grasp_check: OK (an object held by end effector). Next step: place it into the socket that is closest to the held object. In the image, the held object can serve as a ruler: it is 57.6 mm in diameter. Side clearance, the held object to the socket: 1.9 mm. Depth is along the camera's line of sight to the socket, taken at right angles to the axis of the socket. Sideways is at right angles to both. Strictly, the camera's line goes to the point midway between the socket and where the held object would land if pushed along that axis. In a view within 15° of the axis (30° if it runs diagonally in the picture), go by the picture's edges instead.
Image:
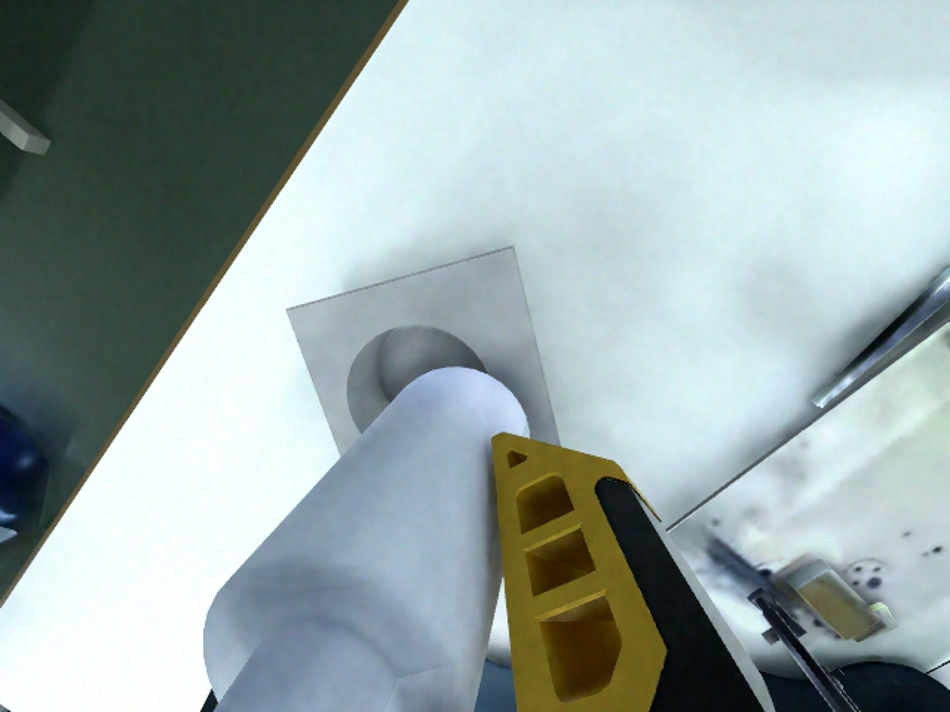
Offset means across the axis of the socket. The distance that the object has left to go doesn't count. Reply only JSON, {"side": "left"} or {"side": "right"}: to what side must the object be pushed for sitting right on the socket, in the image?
{"side": "left"}

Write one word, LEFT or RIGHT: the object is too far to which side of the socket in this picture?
RIGHT

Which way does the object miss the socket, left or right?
right

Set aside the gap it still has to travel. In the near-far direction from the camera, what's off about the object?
It's too far from the camera.

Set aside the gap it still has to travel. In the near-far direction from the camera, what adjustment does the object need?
Move it nearer the camera.

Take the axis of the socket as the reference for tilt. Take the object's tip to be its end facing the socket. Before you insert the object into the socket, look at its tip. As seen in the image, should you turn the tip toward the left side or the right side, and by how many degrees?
The left side, 5 degrees

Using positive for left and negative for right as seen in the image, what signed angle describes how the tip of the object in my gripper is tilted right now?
-5°
